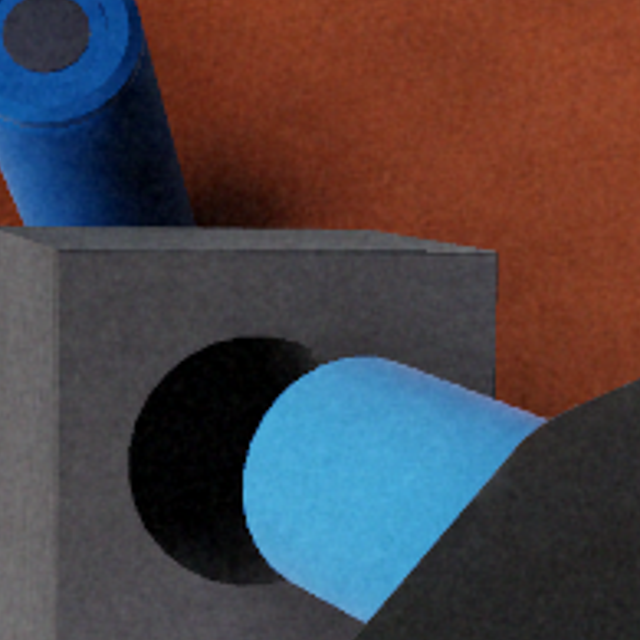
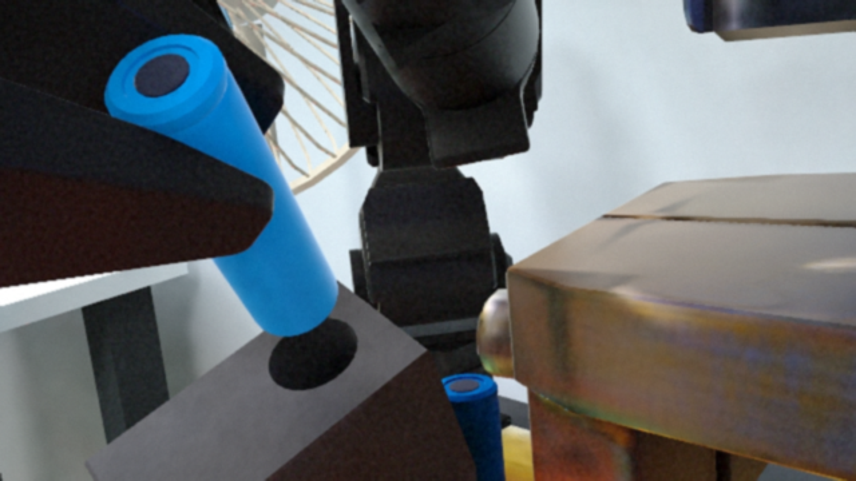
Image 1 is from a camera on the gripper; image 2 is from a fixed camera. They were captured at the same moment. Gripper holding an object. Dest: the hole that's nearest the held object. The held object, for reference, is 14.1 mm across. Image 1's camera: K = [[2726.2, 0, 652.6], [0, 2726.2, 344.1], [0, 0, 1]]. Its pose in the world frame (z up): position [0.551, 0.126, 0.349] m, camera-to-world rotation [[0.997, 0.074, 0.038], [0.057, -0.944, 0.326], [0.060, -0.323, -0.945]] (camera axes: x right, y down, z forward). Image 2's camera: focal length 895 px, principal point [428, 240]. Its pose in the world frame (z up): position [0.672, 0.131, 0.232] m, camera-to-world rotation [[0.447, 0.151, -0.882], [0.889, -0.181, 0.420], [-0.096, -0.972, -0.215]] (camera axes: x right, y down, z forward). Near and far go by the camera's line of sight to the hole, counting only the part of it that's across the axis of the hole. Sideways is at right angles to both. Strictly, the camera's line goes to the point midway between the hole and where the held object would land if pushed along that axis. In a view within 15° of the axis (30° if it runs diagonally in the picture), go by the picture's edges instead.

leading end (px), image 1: [346, 472]
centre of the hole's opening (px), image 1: [254, 461]
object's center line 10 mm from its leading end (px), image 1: [430, 511]
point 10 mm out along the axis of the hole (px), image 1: [291, 482]
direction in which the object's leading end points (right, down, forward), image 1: [-0.56, -0.18, 0.81]
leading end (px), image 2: [296, 299]
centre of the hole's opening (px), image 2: [312, 353]
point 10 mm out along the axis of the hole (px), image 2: [291, 312]
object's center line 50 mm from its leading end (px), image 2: [160, 73]
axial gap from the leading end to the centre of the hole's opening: 13.7 mm
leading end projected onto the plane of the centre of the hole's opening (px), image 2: [324, 356]
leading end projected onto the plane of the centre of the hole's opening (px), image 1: [291, 444]
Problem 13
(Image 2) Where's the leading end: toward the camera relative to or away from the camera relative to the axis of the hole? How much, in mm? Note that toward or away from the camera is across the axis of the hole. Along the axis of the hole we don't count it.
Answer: toward, 2.0 mm
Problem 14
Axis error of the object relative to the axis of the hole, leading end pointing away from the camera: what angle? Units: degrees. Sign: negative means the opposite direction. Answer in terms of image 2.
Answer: 15
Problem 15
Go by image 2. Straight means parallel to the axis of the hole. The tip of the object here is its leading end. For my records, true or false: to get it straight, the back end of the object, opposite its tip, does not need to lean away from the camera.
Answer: False
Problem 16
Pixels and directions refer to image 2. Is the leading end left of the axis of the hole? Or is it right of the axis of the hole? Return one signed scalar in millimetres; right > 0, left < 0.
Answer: 1.5
